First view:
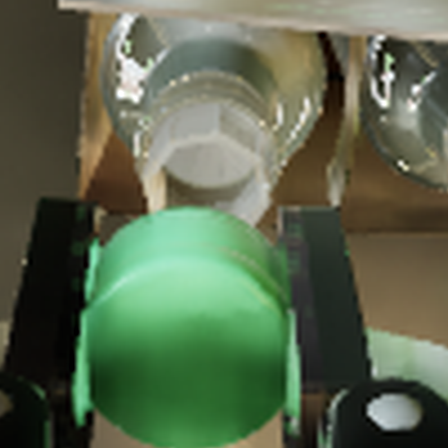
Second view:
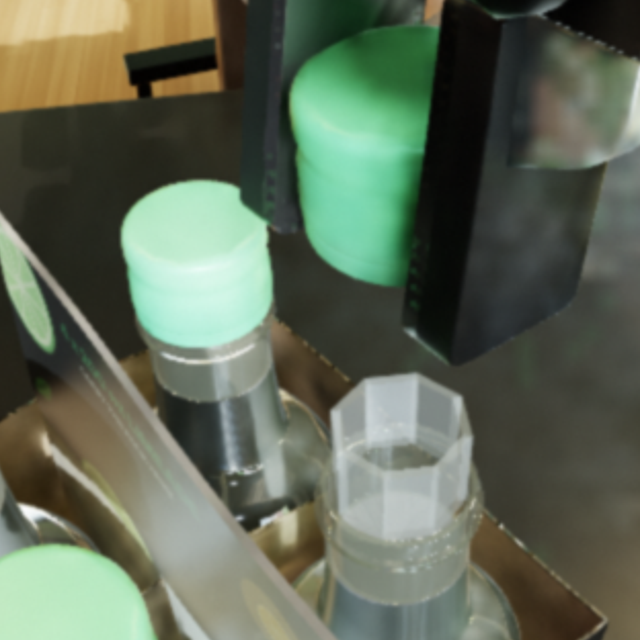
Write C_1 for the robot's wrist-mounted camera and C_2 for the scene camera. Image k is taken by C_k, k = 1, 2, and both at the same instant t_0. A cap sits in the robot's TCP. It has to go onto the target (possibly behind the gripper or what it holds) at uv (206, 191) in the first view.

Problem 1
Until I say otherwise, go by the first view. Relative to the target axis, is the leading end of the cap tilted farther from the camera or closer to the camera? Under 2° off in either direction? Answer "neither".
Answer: farther
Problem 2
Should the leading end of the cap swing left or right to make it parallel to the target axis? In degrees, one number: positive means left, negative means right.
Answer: -1
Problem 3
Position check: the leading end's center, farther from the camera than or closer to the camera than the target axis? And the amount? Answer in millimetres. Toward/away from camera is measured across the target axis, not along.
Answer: 0.0 mm
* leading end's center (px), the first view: [189, 297]
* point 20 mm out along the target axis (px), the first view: [204, 241]
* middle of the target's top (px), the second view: [400, 423]
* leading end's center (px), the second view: [413, 214]
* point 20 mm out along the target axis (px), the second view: [403, 322]
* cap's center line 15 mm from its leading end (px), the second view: [408, 106]
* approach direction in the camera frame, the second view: [0.03, 0.83, 0.56]
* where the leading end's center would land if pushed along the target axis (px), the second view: [407, 430]
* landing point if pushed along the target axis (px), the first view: [197, 190]
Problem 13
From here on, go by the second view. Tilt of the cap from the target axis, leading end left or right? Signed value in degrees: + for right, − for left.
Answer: +3
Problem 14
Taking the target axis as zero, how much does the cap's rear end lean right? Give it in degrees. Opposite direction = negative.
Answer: -3
